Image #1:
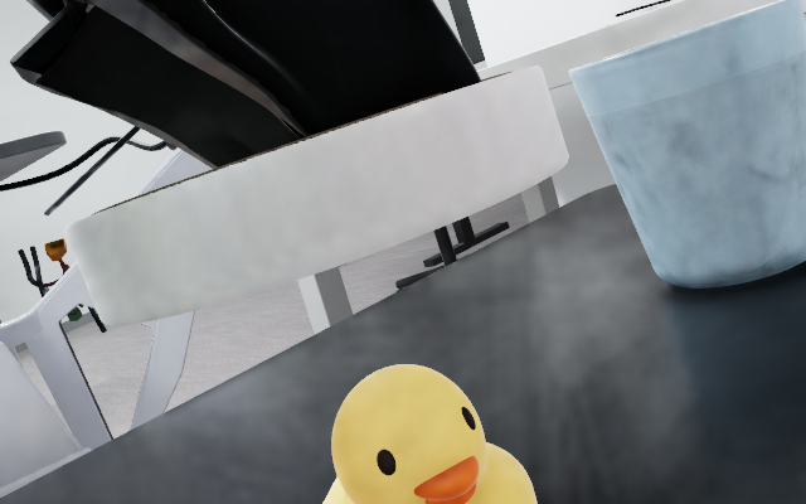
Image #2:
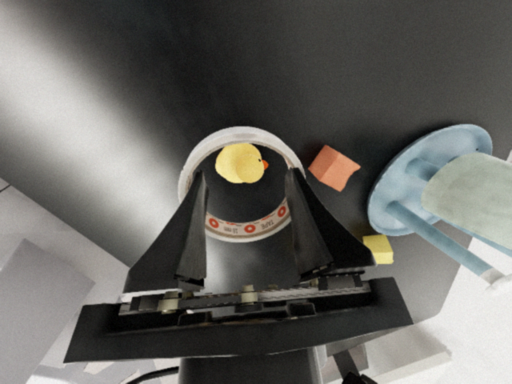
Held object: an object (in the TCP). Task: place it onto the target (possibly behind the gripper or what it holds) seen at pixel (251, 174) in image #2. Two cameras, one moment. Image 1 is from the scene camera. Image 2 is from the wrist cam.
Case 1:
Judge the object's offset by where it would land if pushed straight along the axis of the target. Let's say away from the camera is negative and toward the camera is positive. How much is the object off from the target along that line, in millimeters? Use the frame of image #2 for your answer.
+4.8 mm
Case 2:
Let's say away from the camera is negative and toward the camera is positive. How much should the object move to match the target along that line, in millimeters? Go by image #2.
-4.8 mm
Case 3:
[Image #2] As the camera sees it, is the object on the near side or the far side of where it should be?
the near side
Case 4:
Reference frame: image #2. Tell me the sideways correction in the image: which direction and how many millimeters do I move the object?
Right, 9.4 mm
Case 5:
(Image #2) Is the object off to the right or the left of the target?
It's off to the left.
